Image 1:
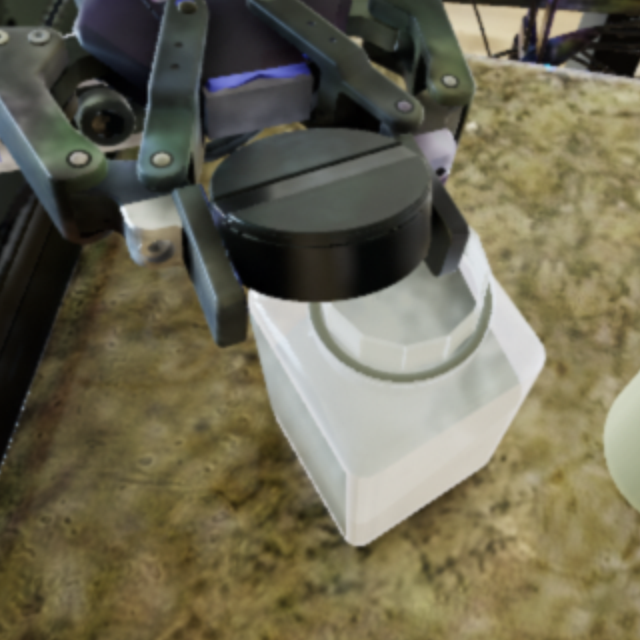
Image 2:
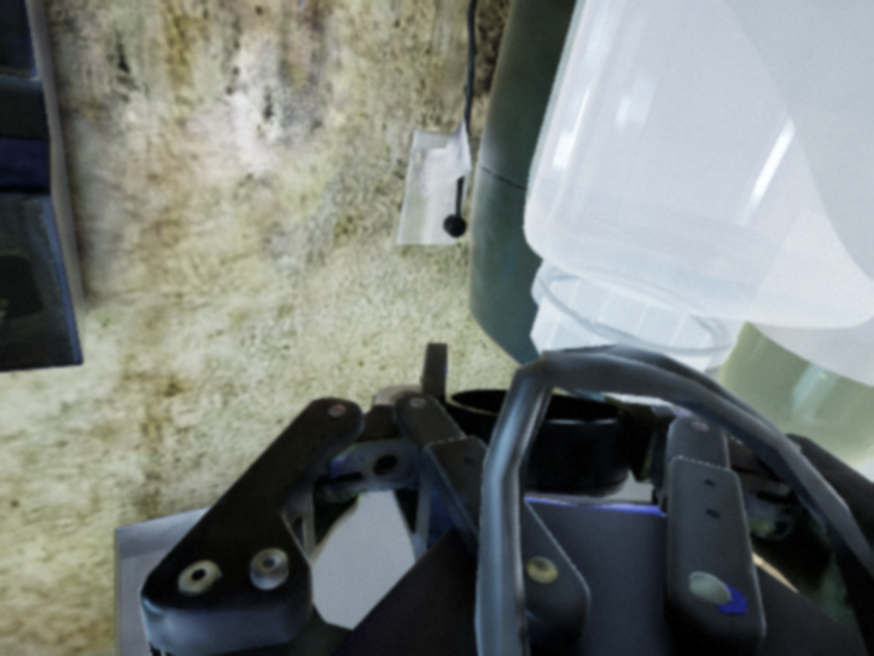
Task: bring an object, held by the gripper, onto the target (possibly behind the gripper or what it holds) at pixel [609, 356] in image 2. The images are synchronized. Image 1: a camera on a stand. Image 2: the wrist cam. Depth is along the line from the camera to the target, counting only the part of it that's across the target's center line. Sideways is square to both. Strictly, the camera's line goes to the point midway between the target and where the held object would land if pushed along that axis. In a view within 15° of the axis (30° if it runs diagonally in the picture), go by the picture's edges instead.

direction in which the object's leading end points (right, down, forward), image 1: [-0.03, 0.85, 0.53]
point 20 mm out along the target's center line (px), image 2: [587, 408]
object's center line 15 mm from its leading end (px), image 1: [322, 189]
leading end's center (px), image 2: [534, 403]
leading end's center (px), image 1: [325, 239]
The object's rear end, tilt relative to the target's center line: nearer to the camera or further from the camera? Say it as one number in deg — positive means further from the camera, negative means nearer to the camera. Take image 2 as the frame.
-22
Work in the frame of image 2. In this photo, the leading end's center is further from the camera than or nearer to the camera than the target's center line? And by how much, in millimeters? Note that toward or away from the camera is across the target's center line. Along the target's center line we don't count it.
nearer, 15.7 mm
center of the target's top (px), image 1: [405, 269]
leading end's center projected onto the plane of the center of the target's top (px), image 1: [326, 266]
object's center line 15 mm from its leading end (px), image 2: [531, 453]
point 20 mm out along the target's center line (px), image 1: [409, 234]
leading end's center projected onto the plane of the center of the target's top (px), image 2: [550, 358]
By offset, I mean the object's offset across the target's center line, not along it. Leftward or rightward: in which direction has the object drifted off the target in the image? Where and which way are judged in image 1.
Leftward
